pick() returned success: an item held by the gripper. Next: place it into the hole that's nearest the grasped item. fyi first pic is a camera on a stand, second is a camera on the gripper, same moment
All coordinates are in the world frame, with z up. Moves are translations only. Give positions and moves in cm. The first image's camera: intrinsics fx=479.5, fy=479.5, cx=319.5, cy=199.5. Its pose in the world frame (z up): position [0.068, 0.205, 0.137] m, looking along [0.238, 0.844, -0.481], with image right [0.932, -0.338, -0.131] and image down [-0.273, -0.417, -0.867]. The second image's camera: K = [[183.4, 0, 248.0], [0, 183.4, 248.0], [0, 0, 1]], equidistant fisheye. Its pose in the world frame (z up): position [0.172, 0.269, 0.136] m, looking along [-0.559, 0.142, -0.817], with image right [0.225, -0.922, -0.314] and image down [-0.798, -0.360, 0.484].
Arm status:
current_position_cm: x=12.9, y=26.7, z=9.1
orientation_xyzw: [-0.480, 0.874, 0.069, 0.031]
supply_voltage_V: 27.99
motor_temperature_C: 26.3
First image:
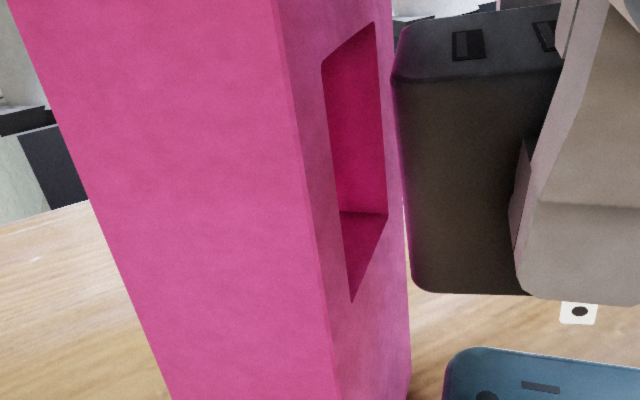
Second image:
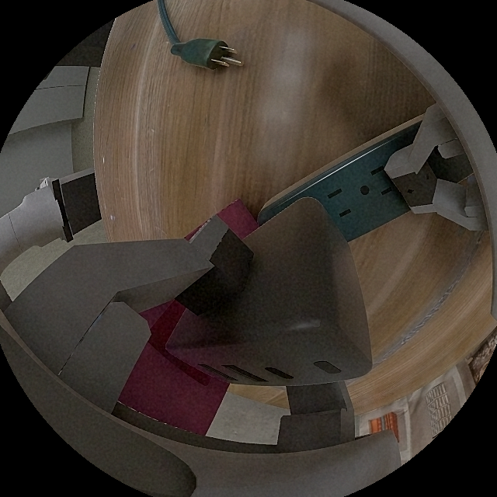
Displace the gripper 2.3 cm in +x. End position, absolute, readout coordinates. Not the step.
x=15.2, y=26.7, z=9.1
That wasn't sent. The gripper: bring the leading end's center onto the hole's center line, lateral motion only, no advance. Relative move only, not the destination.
x=0.0, y=0.0, z=0.0
